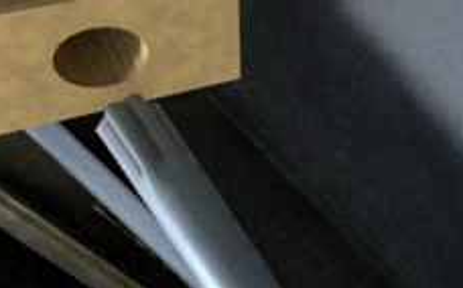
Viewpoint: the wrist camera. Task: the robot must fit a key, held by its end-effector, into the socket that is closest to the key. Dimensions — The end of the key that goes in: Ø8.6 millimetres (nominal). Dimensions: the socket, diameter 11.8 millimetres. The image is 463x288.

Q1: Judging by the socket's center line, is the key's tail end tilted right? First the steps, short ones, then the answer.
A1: Leading end at (125, 112)
10 mm back along its center line: (172, 182)
If it were straight, that would be at (160, 186)
The difference has a component of 12.4 px right
At about 7.94 px/mm, that's 12.4 / 7.94 = 1.6 mm
Its tail end leans asin(1.6 / 10) = 9° that way, so its leading end points left
Final answer: Yes
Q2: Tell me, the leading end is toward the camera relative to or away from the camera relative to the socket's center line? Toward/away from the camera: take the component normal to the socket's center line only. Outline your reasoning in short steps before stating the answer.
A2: Leading end at (125, 112), socket at (101, 59)
Gap along the axis ≈ 8.2 mm
Pushed straight in, it lands at (95, 50)
Its miss has a component of 10.2 px toward the camera
Scale that way ≈ 5.36 px/mm
Offset = 10.2 / 5.36 = 1.9 mm
Final answer: Toward
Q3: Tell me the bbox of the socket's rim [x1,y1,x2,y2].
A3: [52, 26, 147, 87]
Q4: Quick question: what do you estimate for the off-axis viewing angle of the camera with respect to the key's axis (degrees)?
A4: 62
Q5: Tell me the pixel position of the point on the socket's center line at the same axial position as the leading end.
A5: (130, 119)
